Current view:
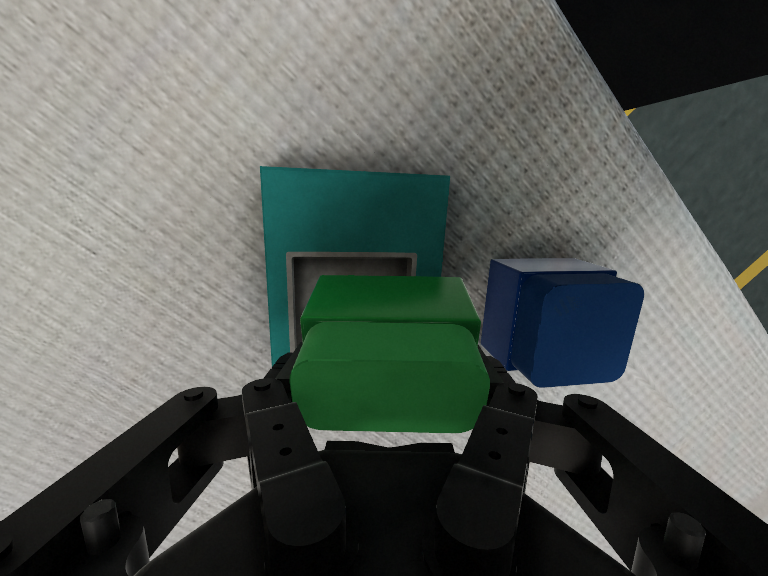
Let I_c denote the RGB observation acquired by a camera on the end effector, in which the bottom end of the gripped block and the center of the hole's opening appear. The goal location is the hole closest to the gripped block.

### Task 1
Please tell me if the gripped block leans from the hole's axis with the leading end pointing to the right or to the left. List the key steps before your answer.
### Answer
Leading end at (389, 336)
50 mm back along its center line: (388, 416)
If it were straight, that would be at (416, 398)
The difference has a component of 31.7 px to the left
At about 2.91 px/mm, that's 31.7 / 2.91 = 10.9 mm
Its rear end leans asin(10.9 / 50) = 13° that way, so its leading end points to the right
Answer: right
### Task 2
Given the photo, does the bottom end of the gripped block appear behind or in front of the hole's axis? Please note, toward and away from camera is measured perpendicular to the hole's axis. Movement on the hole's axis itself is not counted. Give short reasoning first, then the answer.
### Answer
Leading end at (389, 336), hole at (352, 313)
Gap along the axis ≈ 31.5 mm
Pushed straight in, it lands at (379, 313)
Its miss has a component of 8.1 px away from the viewer
Scale that way ≈ 1.64 px/mm
Offset = 8.1 / 1.64 = 4.9 mm
Answer: behind
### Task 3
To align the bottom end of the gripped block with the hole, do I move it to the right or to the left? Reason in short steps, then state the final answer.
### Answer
Leading end at (389, 336), hole at (352, 313)
Gap along the axis ≈ 31.5 mm
Pushed straight in, it lands at (379, 313)
Its miss has a component of 25.4 px to the right
Scale that way ≈ 1.77 px/mm
Offset = 25.4 / 1.77 = 14.4 mm
Answer: left
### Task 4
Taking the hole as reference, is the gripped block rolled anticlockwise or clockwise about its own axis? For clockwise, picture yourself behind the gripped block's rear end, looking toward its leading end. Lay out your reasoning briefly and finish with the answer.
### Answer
Across its leading end, its midline runs from (323, 335) to (455, 337)
Matched to the hole, that would run from (323, 332) to (455, 340)
So it's rolled about 2° anticlockwise
Answer: anticlockwise
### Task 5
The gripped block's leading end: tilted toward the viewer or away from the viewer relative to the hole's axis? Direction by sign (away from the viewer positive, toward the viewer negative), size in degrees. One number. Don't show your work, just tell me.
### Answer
-5
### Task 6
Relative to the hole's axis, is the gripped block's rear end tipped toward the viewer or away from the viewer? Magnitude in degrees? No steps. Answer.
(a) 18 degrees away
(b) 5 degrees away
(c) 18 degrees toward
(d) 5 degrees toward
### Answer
b
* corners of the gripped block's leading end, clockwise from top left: (319, 274), (462, 277), (449, 389), (327, 386)
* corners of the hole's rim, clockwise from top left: (291, 256), (412, 257), (405, 362), (295, 367)
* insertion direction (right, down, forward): [-0.17, -0.28, 0.94]
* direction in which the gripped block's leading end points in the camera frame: [0.02, -0.42, 0.91]
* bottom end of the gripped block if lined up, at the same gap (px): (358, 337)
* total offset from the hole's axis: 15.2 mm
